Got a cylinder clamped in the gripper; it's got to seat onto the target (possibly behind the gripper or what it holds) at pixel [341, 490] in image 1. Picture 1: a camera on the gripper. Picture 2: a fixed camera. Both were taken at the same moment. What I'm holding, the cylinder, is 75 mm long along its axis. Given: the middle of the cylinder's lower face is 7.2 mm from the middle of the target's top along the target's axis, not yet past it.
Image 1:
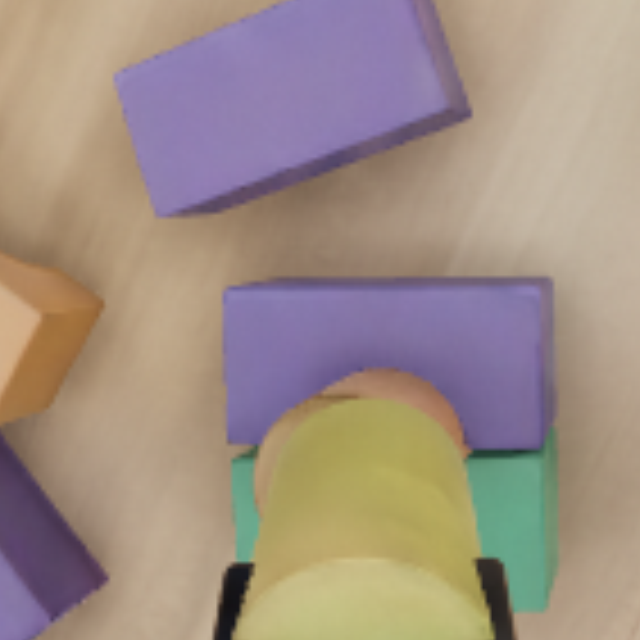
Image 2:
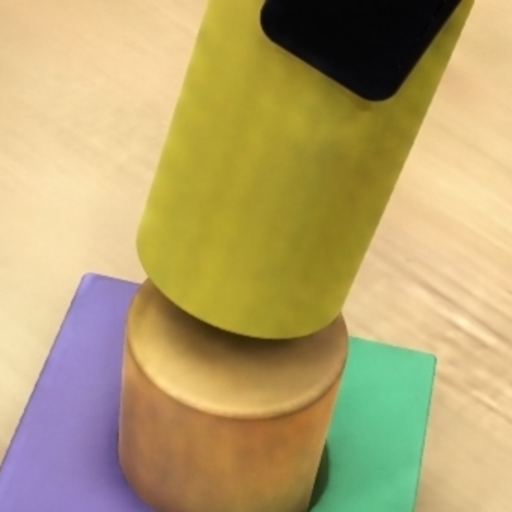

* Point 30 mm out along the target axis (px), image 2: (257, 207)
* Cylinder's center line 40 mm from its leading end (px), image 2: (313, 74)
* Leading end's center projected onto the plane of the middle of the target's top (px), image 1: (377, 480)
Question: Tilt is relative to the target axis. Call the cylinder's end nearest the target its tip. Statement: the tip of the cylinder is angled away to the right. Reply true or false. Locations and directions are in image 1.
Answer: false
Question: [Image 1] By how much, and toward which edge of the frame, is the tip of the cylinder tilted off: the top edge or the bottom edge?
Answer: 8.0° toward the top edge
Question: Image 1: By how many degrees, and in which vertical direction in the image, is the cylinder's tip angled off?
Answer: 8.0° up
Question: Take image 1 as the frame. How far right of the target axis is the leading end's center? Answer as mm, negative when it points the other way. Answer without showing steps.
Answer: 7.5
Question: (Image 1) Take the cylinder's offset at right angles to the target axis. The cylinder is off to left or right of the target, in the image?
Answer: Right
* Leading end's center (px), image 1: (369, 489)
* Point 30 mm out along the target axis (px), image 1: (300, 527)
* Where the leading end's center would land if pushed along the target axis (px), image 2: (236, 294)
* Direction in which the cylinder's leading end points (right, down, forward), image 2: [-0.31, 0.72, 0.62]
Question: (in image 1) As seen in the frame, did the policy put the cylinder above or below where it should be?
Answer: Above
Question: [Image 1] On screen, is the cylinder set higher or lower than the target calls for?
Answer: higher
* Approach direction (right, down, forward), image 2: [-0.13, 0.63, 0.77]
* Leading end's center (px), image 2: (240, 266)
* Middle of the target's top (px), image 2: (238, 327)
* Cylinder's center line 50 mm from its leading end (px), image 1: (366, 604)
